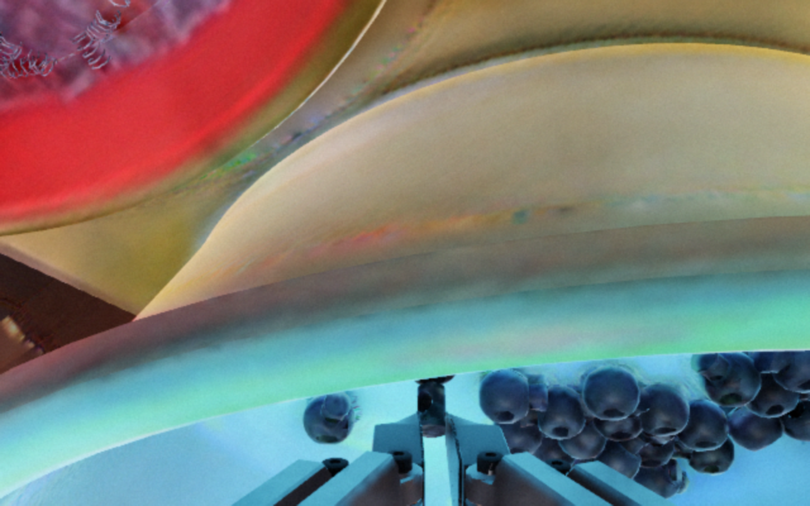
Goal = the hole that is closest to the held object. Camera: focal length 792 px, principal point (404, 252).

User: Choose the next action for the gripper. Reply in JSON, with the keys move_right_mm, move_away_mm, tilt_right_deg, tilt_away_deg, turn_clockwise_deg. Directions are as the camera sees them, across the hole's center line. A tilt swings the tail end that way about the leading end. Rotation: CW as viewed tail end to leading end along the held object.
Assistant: {"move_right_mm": 0.3, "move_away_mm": -0.1, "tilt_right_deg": 0, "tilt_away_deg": 0, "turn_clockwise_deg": 0}
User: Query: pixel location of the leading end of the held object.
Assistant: (431, 382)
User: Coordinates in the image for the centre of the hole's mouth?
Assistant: (431, 377)
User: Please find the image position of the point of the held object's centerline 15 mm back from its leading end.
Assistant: (432, 430)
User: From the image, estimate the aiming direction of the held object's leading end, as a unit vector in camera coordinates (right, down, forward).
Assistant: [0.00, -0.80, 0.59]
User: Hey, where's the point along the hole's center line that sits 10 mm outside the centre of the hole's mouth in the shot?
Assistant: (432, 408)
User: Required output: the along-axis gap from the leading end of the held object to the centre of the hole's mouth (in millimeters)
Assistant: 1.6 mm
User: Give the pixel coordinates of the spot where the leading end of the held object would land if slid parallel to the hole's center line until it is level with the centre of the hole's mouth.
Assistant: (430, 377)
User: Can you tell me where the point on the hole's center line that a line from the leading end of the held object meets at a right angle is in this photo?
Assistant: (431, 382)
